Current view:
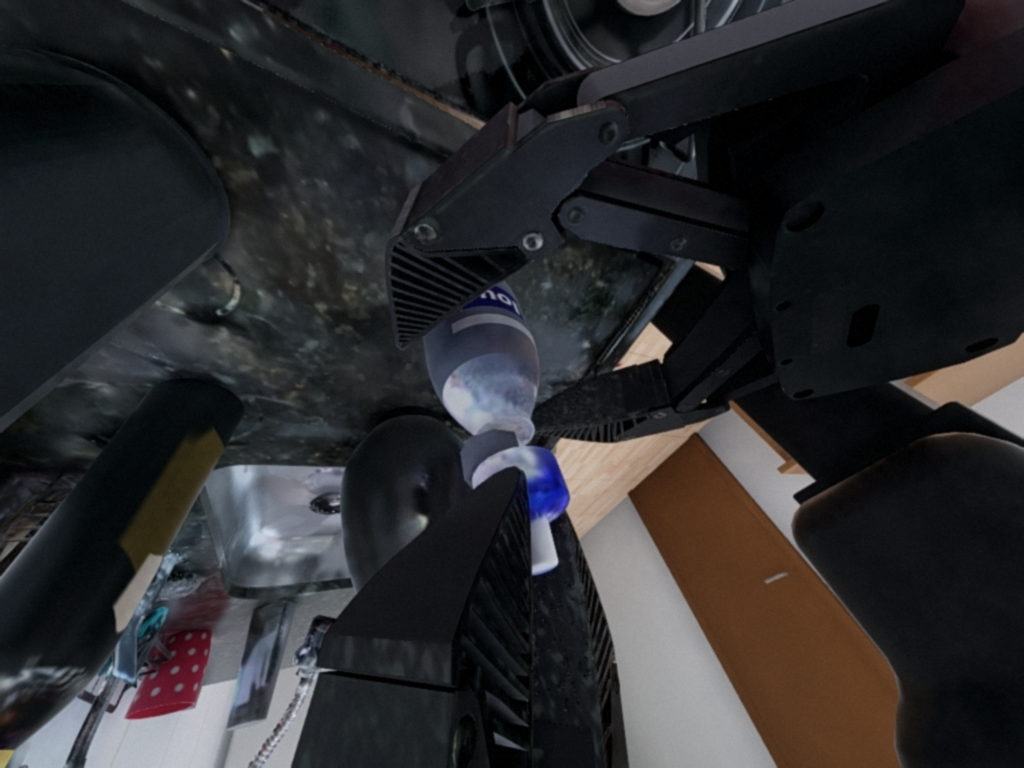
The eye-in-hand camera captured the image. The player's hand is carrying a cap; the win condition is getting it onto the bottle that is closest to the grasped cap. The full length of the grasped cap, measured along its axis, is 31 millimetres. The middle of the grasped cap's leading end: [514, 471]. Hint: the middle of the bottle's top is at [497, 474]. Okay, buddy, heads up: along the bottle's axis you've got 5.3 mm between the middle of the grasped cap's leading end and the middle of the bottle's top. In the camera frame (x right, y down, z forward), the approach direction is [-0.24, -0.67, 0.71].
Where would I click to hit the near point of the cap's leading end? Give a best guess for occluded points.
[509, 447]
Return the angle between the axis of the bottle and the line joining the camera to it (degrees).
60°
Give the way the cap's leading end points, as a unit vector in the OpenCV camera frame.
[-0.23, -0.66, 0.71]
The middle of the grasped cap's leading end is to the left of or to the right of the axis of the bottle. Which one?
right
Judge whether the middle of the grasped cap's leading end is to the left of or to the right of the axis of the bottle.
right
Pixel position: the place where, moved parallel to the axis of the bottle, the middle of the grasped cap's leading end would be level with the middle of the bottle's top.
[511, 459]
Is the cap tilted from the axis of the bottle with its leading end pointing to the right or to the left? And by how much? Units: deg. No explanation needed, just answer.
0°
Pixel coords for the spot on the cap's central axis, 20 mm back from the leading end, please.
[530, 529]
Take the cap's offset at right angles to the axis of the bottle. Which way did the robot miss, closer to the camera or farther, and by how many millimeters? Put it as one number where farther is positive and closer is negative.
-7 mm
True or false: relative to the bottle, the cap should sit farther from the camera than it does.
True
